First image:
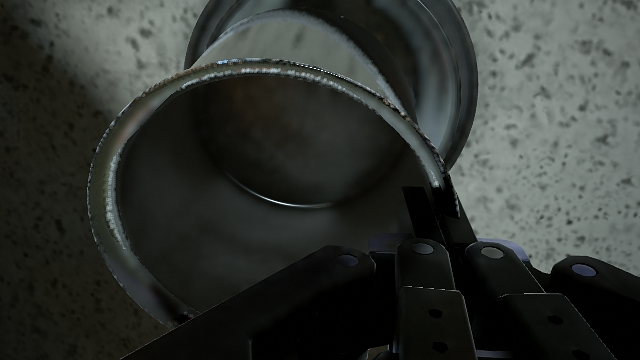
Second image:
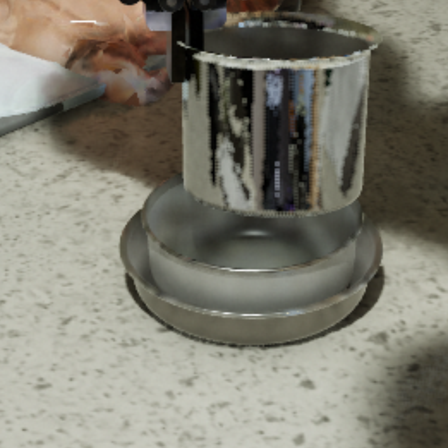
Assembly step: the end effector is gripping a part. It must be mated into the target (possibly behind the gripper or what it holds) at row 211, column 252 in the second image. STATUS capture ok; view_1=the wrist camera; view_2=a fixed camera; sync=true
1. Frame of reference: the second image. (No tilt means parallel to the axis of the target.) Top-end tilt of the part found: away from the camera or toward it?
The top end is tilted 10.8° away from the camera.
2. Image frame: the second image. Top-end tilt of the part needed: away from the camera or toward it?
The top end needs tilting 10.8° toward the camera.
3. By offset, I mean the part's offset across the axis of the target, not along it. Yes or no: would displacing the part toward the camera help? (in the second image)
Yes
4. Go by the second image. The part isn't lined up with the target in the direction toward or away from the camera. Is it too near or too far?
Too far
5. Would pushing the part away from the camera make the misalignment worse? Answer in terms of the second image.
Yes
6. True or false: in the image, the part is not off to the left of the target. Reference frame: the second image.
True
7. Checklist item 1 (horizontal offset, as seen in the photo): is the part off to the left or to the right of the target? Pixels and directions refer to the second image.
Right
